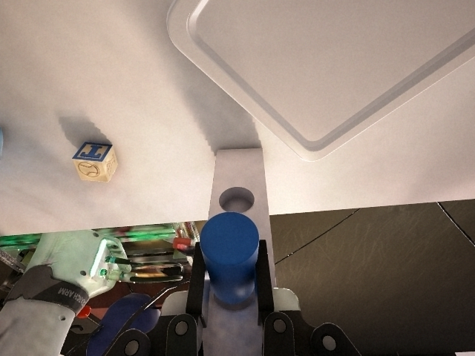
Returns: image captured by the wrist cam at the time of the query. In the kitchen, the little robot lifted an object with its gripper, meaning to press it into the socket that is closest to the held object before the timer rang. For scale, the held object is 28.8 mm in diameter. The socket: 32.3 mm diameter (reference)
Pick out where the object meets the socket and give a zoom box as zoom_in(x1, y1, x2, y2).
zoom_in(180, 200, 310, 330)
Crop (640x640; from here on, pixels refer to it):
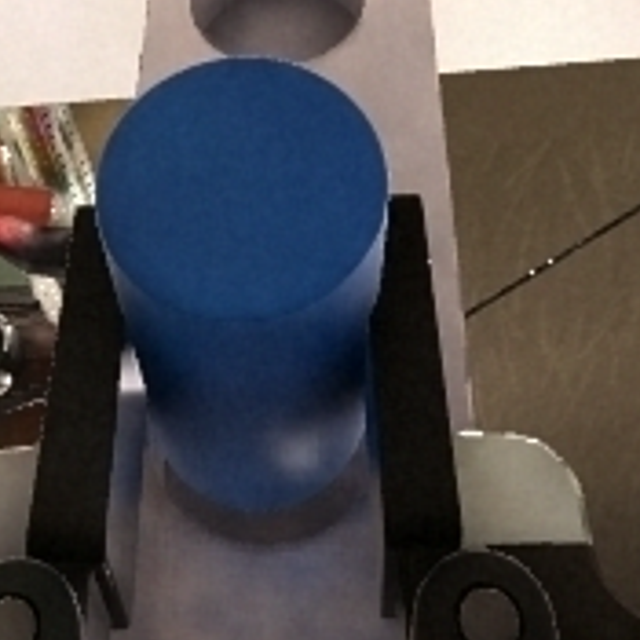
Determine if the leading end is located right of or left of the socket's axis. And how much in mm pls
0 mm
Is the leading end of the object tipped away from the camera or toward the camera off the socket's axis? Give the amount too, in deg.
3° away
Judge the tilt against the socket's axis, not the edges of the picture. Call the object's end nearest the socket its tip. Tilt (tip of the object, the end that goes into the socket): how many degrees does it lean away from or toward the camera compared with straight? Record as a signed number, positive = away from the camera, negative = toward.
3°
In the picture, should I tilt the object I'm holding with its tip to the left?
No
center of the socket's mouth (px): (266, 417)
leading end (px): (259, 395)
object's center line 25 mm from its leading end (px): (253, 315)
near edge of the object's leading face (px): (278, 512)
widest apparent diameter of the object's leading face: 223 px
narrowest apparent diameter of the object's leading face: 215 px
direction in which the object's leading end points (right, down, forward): [0.02, 0.69, 0.72]
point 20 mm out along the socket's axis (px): (256, 351)
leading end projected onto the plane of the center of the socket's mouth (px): (263, 416)
